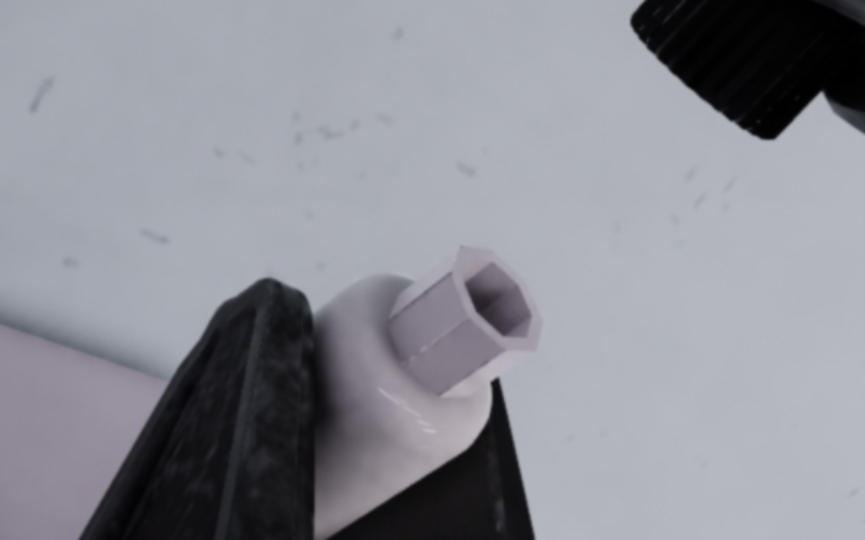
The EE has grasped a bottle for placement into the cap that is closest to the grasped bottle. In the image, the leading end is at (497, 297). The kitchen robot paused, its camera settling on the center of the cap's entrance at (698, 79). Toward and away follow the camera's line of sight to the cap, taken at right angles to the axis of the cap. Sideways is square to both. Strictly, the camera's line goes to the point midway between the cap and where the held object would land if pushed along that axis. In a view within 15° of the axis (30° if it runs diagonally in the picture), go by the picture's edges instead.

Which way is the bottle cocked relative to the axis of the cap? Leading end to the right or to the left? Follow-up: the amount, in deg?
right, 8°

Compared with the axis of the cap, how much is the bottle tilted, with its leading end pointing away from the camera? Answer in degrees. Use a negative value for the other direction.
-10

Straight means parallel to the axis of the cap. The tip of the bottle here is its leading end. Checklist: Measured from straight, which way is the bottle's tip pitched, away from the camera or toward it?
The tip is pitched 10° toward the camera.

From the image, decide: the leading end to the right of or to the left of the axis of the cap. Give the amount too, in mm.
right, 0.5 mm

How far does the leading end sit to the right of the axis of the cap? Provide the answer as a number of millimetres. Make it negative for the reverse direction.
0.5

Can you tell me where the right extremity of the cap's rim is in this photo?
(760, 132)

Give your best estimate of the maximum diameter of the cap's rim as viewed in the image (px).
160 px

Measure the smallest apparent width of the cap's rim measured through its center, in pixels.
21 px

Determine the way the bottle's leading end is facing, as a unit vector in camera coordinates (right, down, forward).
[0.61, -0.60, -0.52]

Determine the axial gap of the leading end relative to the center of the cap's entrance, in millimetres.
27.7 mm

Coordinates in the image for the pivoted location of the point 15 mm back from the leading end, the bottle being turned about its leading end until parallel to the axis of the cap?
(402, 398)

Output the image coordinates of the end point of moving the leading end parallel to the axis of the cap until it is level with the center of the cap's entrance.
(702, 83)
